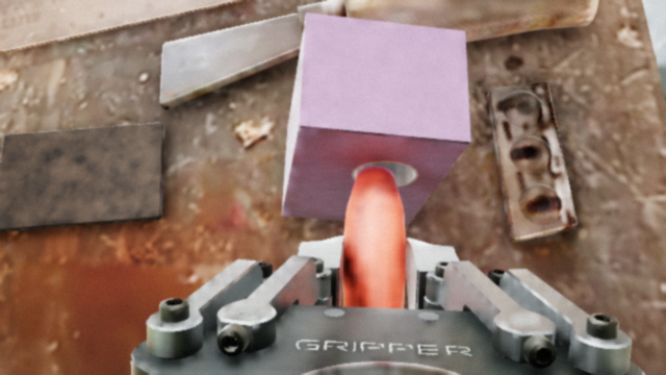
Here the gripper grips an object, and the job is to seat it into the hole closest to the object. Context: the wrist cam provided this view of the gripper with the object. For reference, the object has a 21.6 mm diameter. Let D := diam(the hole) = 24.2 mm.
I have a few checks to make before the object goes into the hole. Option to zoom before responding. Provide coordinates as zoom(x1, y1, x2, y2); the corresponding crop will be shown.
zoom(190, 85, 480, 375)
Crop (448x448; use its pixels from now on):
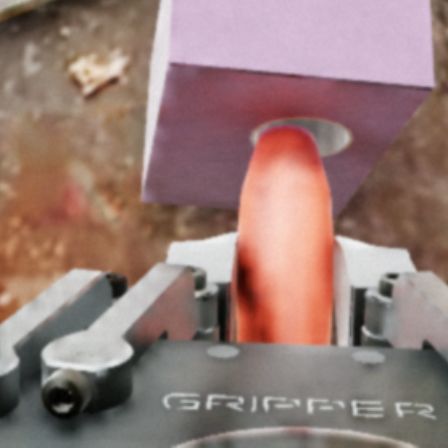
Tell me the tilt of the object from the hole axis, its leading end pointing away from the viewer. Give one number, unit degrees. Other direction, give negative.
8.8
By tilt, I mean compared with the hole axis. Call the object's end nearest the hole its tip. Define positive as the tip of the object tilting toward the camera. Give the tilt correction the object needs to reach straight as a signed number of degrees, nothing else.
8.8
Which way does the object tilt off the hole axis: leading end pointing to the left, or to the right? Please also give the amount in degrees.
0.0 degrees
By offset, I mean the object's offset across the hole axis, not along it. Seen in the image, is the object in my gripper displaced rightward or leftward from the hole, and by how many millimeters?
Leftward, 4 mm
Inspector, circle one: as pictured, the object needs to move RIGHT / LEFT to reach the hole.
Right
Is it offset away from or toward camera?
Toward
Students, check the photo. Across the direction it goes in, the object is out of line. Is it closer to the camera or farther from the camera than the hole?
Closer
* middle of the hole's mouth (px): (301, 138)
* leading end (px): (286, 140)
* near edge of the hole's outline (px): (301, 118)
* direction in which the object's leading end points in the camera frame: [0.05, -0.85, 0.52]
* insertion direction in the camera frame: [0.04, -0.92, 0.38]
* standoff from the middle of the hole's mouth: 6 mm
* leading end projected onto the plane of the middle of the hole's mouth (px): (286, 117)
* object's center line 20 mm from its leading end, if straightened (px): (285, 218)
